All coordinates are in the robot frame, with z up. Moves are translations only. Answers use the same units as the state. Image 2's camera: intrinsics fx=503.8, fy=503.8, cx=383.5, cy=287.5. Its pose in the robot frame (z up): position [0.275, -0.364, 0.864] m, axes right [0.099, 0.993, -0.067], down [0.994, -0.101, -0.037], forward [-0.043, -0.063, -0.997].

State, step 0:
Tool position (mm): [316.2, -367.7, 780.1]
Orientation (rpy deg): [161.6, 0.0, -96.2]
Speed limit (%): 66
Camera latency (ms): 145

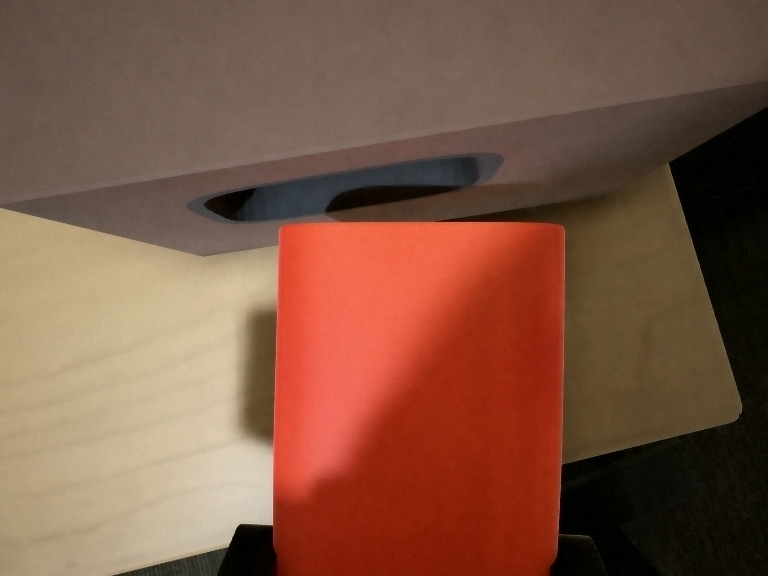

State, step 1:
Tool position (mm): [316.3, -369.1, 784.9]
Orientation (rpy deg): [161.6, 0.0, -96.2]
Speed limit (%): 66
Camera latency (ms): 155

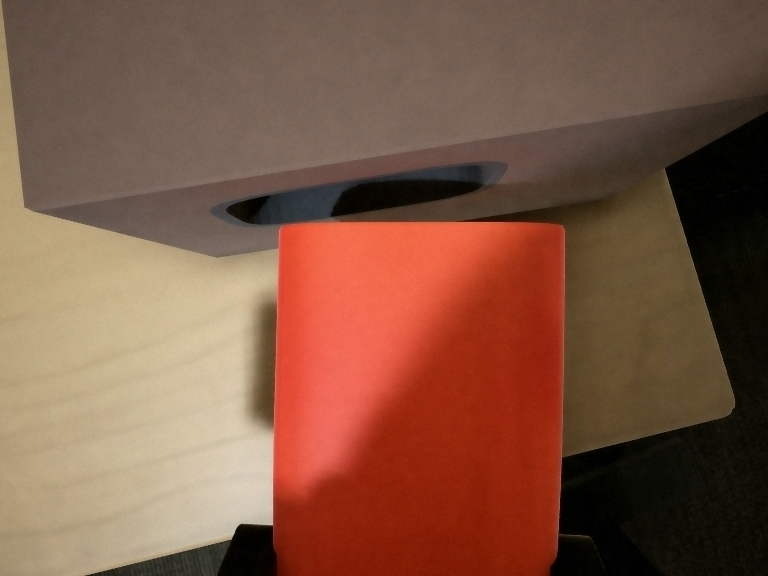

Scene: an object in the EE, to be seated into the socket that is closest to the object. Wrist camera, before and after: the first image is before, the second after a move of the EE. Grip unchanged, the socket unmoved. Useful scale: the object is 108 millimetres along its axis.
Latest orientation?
[161.6, 0.0, -96.2]
